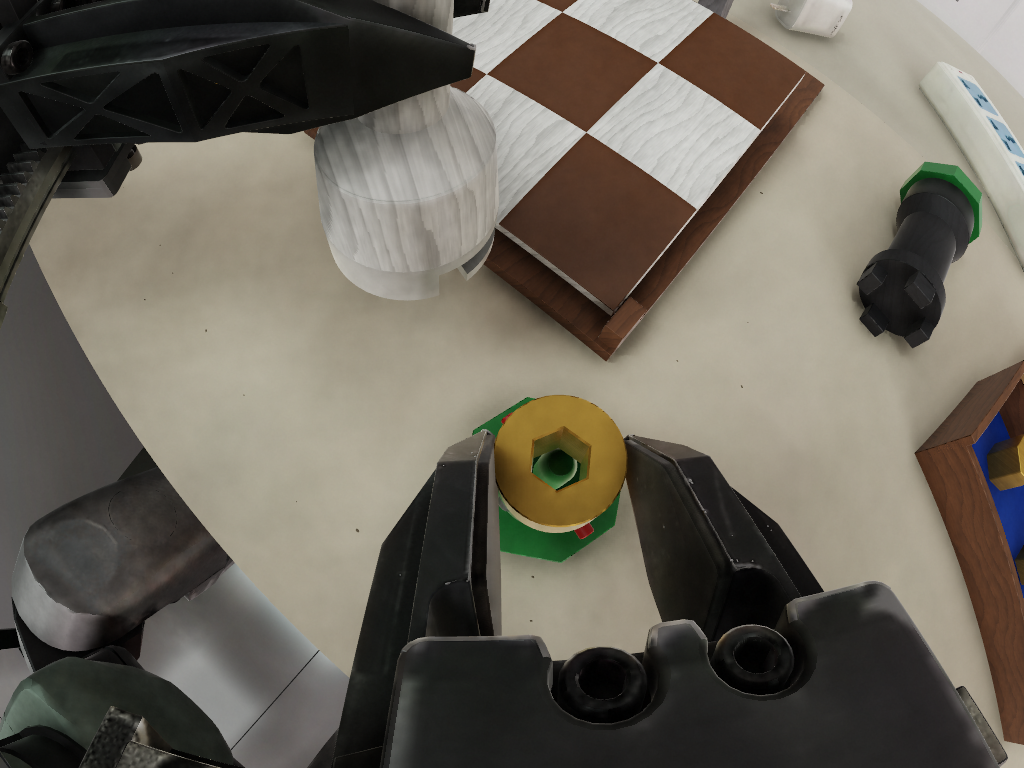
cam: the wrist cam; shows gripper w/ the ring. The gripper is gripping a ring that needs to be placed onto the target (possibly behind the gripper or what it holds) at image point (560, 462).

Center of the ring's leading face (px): [555, 474]
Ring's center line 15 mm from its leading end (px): [559, 461]
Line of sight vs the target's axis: 13 degrees
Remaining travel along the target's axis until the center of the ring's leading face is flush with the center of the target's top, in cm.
Unclear from nearly end-on: roughly 0.00 to 0.80 cm. A side view would settle it.
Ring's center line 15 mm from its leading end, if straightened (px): [567, 464]
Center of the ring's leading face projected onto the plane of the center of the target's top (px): [553, 476]
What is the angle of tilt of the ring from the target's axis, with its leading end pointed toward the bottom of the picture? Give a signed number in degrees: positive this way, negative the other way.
2
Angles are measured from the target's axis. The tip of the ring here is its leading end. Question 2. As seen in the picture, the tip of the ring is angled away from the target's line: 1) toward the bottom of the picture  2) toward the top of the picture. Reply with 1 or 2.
1
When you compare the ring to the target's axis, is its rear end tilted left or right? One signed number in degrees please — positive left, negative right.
6
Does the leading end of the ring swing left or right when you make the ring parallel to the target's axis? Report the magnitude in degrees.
Left, 6 degrees
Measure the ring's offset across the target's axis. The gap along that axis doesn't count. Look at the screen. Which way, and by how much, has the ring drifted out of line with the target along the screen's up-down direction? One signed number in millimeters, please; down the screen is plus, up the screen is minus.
+3.1 mm
